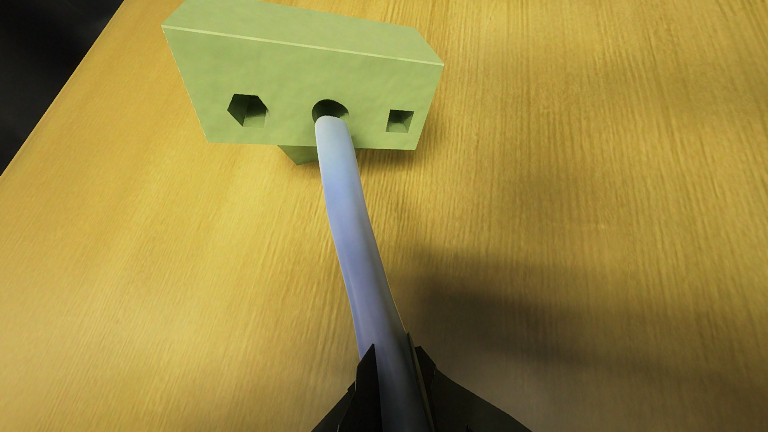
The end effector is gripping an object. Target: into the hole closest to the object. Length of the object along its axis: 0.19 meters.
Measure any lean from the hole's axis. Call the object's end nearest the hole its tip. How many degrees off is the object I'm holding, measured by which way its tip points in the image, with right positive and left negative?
-4°

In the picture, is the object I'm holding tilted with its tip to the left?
Yes

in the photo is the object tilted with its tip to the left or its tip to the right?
left

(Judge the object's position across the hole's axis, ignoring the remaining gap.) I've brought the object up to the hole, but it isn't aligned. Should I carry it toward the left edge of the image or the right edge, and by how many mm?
The right edge, 0.9 mm

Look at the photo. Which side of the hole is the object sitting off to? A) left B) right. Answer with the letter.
A

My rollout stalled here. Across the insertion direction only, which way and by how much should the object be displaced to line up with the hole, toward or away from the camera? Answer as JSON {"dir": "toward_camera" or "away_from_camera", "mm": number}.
{"dir": "away_from_camera", "mm": 2.3}

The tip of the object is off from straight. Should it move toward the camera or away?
away

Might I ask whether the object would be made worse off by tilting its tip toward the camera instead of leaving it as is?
Yes
